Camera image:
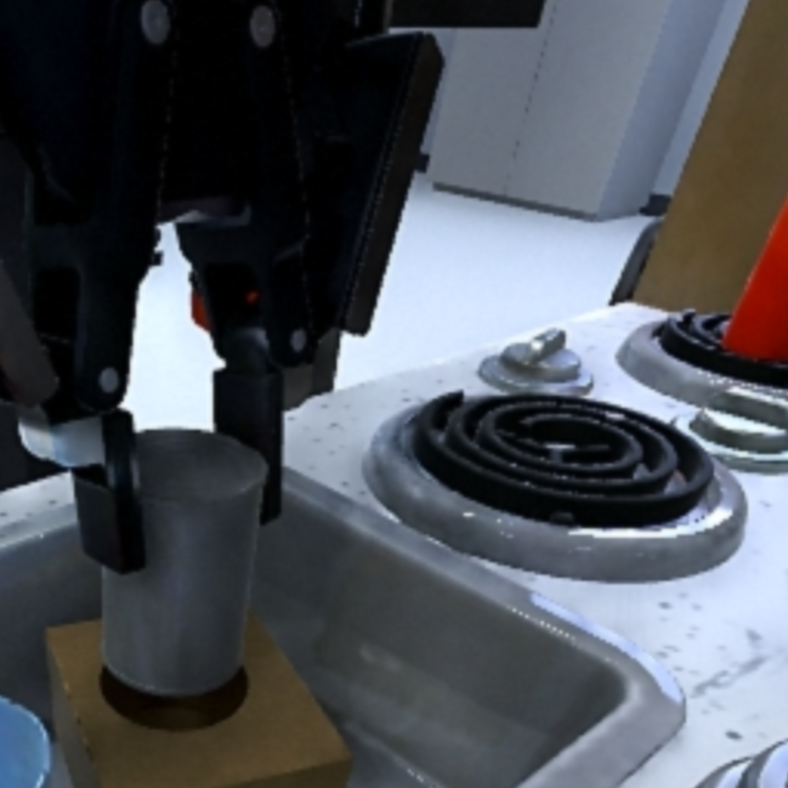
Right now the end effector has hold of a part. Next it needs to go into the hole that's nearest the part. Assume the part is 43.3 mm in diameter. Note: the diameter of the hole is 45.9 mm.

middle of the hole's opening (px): (174, 679)
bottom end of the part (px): (172, 650)
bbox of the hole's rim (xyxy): [99, 635, 248, 731]
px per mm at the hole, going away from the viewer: 2.1
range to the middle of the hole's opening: 23.4 cm
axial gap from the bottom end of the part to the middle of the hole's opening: 5.8 mm
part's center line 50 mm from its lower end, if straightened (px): (178, 499)
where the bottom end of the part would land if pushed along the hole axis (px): (171, 665)

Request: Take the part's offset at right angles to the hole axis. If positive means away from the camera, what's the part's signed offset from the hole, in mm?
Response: +7.0 mm

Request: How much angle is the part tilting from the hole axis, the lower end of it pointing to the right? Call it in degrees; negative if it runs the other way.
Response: -1
